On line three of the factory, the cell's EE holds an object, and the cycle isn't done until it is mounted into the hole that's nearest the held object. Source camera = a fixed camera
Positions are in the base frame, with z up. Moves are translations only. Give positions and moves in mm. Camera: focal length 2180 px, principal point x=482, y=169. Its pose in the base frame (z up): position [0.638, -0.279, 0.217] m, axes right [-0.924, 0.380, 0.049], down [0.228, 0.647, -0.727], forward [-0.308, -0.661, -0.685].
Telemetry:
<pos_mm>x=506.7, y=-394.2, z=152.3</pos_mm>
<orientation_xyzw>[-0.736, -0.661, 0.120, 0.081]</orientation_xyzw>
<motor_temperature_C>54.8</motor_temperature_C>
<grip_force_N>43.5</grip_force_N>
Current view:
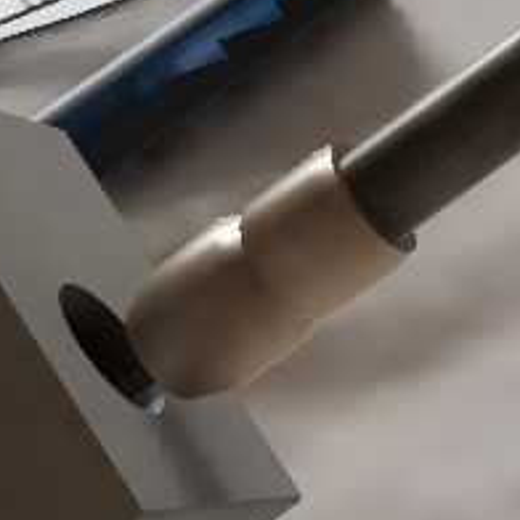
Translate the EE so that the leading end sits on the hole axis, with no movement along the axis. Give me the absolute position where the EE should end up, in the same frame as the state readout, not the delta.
x=509.7, y=-393.3, z=156.8
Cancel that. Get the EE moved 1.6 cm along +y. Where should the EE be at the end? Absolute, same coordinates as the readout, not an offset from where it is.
x=506.7, y=-378.2, z=152.3
